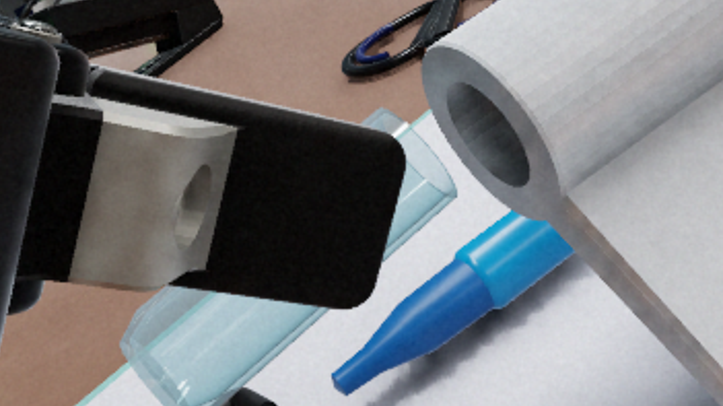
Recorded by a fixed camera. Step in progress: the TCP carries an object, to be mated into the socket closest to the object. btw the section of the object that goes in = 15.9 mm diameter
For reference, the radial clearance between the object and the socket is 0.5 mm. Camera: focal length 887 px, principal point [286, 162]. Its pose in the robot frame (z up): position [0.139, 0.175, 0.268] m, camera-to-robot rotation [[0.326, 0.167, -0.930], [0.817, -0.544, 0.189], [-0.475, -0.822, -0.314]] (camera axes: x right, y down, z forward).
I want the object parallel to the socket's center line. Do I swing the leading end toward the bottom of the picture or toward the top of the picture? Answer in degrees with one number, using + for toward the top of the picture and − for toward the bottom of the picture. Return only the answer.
-6.0

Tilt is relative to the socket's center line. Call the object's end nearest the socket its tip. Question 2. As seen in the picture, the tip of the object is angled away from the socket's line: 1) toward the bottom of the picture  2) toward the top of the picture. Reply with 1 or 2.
2

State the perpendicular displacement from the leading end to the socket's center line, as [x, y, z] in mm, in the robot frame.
[0.5, 0.0, -3.3]

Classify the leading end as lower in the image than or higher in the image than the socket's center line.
higher

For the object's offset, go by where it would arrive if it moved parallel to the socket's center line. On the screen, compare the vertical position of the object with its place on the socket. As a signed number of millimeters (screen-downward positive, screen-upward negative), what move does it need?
+3.3 mm

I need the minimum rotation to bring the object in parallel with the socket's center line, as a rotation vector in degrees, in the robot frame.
[-7, 0, 2]

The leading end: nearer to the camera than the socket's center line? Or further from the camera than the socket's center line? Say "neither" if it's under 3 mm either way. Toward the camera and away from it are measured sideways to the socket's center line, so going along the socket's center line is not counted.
neither

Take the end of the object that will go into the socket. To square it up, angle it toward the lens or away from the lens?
Away from the lens

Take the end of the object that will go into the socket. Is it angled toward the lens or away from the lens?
Toward the lens

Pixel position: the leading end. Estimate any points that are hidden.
[416, 153]

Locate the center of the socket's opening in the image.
[486, 135]

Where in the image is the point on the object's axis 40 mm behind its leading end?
[182, 354]

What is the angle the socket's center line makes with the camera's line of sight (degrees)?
67.6 degrees

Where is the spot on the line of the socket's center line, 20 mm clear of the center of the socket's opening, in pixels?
[368, 217]

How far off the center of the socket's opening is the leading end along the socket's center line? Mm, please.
9.9 mm

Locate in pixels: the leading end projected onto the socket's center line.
[429, 174]

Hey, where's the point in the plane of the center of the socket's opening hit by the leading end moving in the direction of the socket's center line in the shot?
[474, 113]

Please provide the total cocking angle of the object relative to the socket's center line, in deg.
7.7 degrees
